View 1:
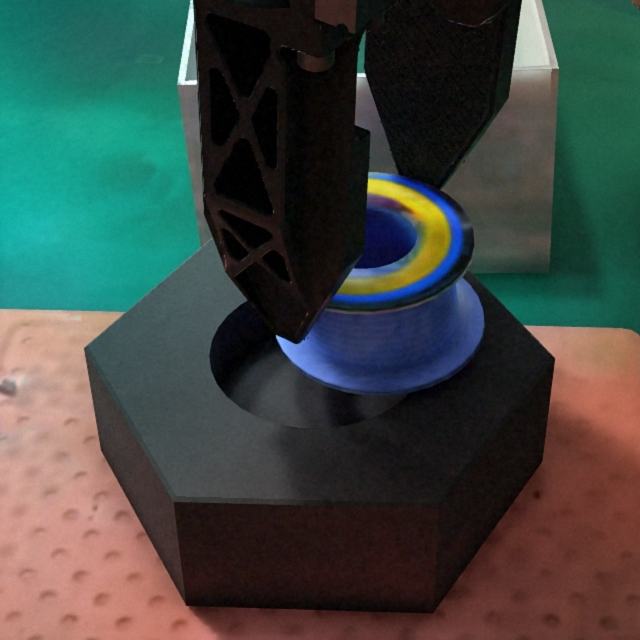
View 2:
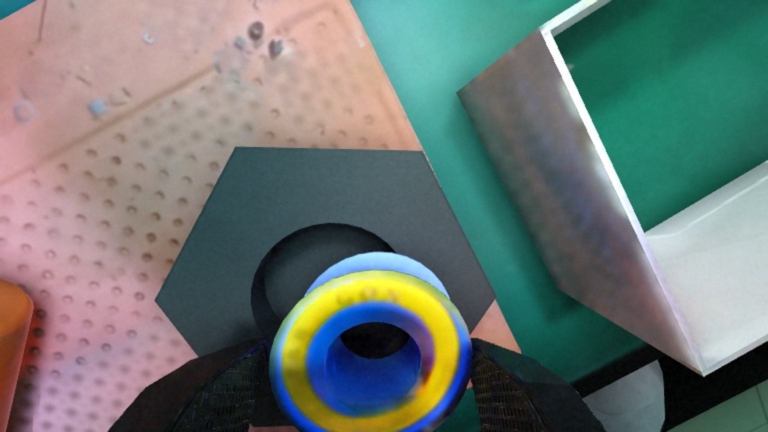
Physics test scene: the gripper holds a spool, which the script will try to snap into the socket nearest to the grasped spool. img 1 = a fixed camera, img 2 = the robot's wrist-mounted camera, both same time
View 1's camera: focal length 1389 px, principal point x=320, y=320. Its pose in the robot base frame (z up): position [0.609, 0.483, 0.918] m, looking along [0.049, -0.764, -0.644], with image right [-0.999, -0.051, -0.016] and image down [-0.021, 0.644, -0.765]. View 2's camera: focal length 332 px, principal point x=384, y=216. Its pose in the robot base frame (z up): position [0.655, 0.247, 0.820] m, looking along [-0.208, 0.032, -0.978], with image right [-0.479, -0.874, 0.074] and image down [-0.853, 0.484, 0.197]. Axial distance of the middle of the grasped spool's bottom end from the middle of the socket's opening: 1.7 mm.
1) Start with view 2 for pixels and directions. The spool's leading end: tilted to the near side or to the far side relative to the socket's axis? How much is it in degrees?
1° to the far side
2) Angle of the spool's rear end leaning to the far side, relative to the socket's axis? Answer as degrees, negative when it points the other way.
-1
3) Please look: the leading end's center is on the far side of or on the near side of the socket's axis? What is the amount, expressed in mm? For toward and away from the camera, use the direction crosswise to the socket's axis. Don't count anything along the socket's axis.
6.7 mm to the far side
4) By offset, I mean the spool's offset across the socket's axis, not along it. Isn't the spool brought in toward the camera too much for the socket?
No
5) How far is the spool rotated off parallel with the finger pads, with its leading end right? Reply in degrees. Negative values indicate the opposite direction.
-2
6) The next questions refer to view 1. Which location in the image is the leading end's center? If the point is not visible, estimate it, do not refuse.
x=379, y=322
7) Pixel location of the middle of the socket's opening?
x=317, y=350
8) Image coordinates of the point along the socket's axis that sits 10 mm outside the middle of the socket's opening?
x=316, y=312
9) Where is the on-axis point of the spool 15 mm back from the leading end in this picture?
x=378, y=264
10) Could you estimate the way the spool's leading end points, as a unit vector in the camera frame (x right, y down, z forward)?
[0.04, 0.77, 0.64]
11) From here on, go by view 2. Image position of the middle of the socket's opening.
x=332, y=299
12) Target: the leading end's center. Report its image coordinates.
x=375, y=324
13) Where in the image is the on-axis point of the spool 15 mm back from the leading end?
x=378, y=356
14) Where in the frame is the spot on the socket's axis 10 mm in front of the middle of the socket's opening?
x=328, y=317
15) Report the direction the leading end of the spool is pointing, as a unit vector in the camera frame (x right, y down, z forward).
[-0.07, -0.18, 0.98]
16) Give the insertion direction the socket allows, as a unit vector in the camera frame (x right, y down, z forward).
[-0.07, -0.20, 0.98]
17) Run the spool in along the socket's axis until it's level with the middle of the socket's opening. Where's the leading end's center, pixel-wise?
x=375, y=321
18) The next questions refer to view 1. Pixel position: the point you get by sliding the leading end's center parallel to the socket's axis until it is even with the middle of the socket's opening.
x=379, y=329
